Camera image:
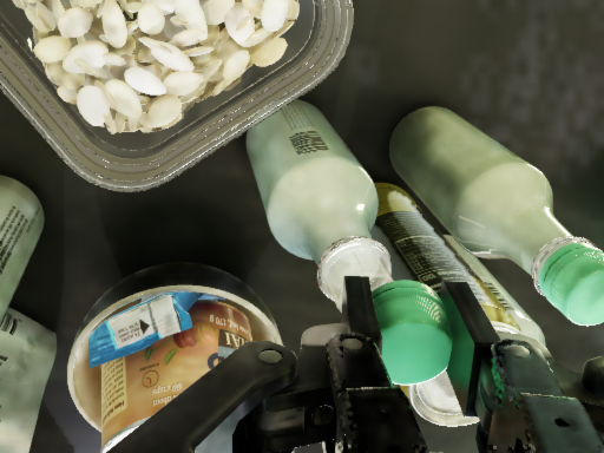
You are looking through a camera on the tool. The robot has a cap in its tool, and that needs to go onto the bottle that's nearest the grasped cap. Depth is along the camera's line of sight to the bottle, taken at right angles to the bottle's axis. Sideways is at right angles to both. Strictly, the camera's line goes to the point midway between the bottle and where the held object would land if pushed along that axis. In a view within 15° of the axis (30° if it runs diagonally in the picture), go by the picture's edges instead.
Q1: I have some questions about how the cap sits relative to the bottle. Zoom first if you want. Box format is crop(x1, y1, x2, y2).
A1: crop(310, 220, 480, 390)
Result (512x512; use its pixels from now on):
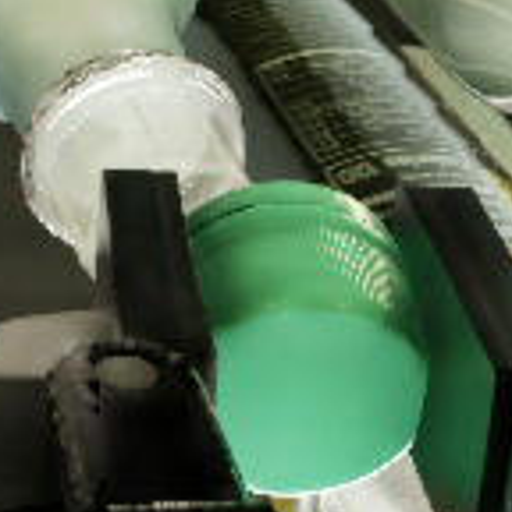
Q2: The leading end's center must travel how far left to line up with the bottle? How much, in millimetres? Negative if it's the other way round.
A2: 7
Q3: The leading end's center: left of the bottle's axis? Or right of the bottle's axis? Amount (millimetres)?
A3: Right, 7 mm
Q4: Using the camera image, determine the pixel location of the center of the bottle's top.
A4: (175, 238)
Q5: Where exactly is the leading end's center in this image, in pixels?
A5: (275, 280)
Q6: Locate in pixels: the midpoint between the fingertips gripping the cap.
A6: (276, 264)
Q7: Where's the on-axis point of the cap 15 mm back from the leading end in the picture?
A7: (295, 381)
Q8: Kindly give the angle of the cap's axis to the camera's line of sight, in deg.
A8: 40°
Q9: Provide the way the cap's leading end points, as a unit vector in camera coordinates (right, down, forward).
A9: [0.02, -0.50, 0.86]
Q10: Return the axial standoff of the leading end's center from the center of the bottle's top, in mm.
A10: 12 mm
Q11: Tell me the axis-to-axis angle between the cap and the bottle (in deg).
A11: 12°
